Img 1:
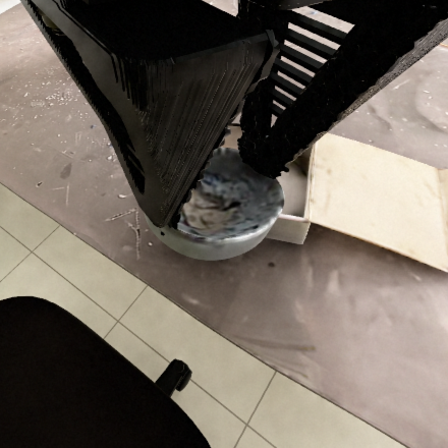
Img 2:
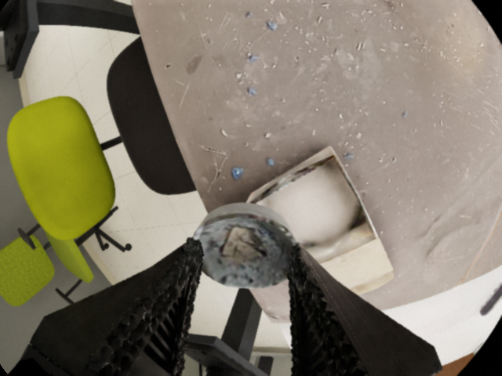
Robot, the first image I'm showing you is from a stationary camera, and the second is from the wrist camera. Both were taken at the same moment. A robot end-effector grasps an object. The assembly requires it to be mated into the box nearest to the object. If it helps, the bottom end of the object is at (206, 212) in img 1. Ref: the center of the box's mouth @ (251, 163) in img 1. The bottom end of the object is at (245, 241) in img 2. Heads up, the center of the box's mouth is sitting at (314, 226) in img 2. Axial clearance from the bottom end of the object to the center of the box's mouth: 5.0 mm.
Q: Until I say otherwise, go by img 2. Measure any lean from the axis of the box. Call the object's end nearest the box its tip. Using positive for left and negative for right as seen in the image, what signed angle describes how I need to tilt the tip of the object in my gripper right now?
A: -11°
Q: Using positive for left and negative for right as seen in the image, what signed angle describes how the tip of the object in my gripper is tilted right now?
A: 11°
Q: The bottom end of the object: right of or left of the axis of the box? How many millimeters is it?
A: Left, 32.9 mm
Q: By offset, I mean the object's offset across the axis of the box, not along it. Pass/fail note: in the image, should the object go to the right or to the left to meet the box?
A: To the right
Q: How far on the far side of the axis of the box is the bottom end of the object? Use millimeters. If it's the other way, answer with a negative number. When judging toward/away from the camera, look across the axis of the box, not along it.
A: 13.7
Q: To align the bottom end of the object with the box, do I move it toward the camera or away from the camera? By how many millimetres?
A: Toward, 13.7 mm
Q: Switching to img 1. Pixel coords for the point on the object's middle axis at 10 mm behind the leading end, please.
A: (209, 194)
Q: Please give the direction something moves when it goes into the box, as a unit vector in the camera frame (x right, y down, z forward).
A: [0.16, 0.60, 0.78]
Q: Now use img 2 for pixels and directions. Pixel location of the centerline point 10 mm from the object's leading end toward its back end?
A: (244, 254)
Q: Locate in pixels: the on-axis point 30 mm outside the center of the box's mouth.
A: (315, 271)
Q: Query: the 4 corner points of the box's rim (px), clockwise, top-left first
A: (244, 209), (334, 157), (376, 239), (296, 273)
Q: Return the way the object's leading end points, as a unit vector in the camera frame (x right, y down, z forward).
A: [0.04, -0.44, 0.90]
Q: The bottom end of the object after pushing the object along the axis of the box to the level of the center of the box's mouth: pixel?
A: (247, 235)
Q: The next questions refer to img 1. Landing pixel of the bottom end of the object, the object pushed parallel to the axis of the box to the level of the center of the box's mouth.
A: (207, 219)
